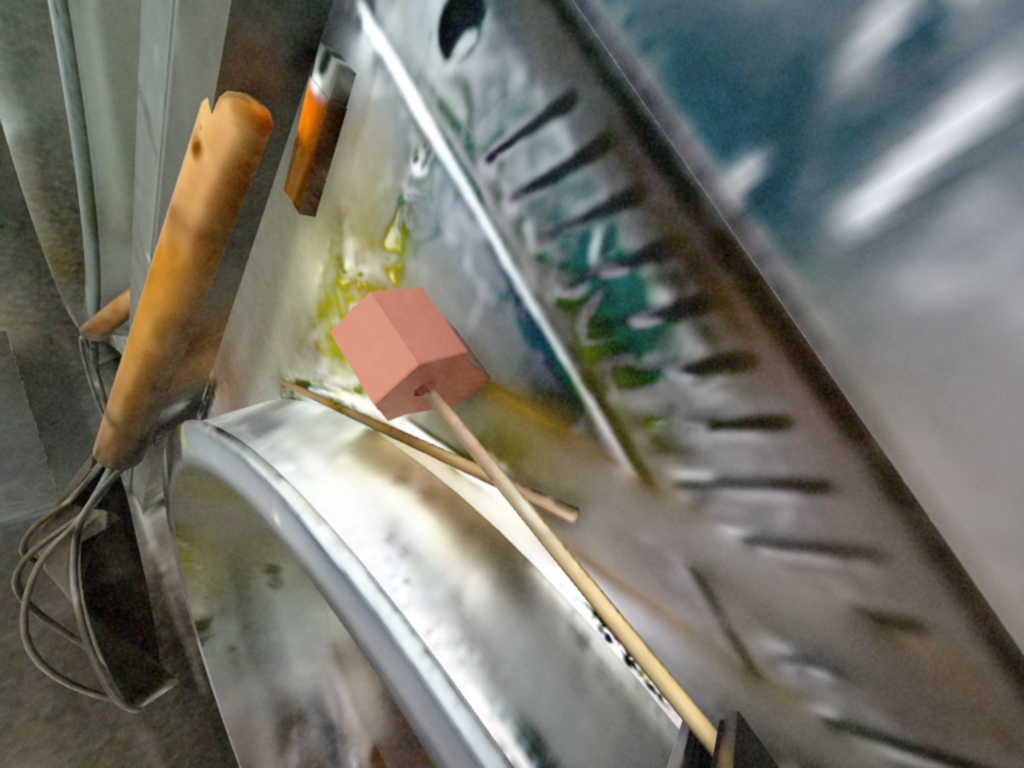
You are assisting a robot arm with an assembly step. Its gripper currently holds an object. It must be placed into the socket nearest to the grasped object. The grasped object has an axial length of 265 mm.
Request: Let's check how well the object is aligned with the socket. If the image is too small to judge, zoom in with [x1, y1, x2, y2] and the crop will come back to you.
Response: [380, 360, 490, 470]
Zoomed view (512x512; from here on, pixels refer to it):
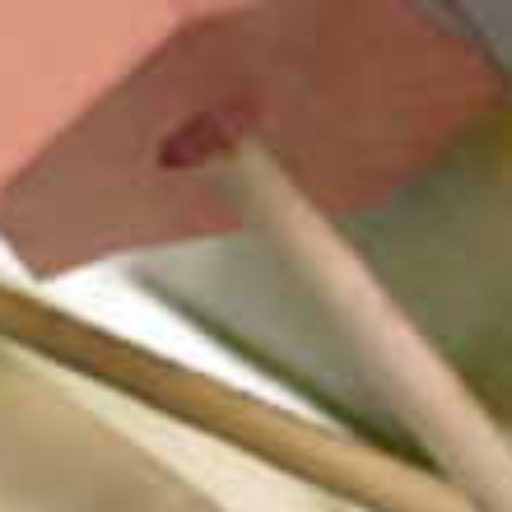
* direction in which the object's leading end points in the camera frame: [-0.65, -0.74, 0.17]
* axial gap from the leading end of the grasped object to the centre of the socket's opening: 1.7 mm
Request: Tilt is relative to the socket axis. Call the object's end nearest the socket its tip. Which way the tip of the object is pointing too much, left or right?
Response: It points too much to the left.
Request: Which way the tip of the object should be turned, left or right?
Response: It should be turned to the right.
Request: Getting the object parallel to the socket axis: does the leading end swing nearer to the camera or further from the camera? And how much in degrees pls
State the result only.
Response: 3° further
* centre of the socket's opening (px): (216, 129)
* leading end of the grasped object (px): (228, 149)
